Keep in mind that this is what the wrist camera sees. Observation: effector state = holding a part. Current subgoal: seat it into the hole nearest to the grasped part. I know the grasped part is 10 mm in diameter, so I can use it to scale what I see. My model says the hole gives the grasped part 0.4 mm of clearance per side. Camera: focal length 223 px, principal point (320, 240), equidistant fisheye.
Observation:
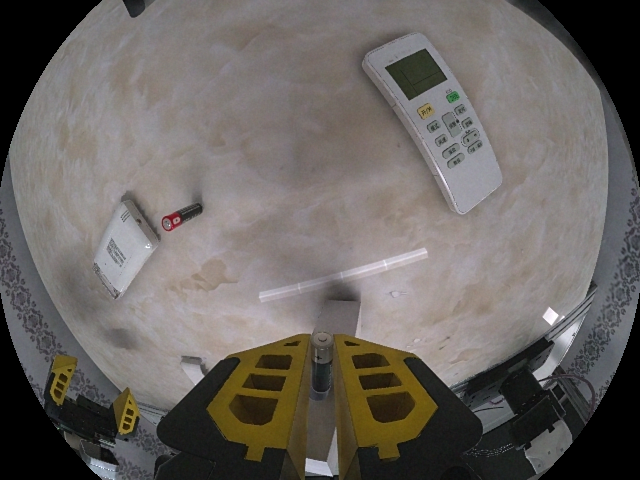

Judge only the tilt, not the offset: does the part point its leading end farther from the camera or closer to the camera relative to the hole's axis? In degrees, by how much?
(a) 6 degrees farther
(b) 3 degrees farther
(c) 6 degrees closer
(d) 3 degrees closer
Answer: a

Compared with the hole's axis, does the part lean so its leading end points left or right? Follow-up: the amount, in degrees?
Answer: left, 5 degrees

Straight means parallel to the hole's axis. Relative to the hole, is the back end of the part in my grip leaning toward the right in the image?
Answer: Yes

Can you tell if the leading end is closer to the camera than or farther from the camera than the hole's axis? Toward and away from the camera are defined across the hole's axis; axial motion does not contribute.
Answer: farther

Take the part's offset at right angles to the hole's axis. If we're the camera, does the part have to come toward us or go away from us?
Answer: toward us
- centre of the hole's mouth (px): (317, 392)
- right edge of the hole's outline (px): (327, 390)
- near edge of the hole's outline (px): (319, 400)
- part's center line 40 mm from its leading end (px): (322, 343)
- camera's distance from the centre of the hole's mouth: 12.9 cm
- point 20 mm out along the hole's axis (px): (313, 372)
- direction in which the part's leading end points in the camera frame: [-0.01, 0.90, 0.43]
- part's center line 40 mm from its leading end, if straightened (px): (312, 337)
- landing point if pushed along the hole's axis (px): (321, 388)
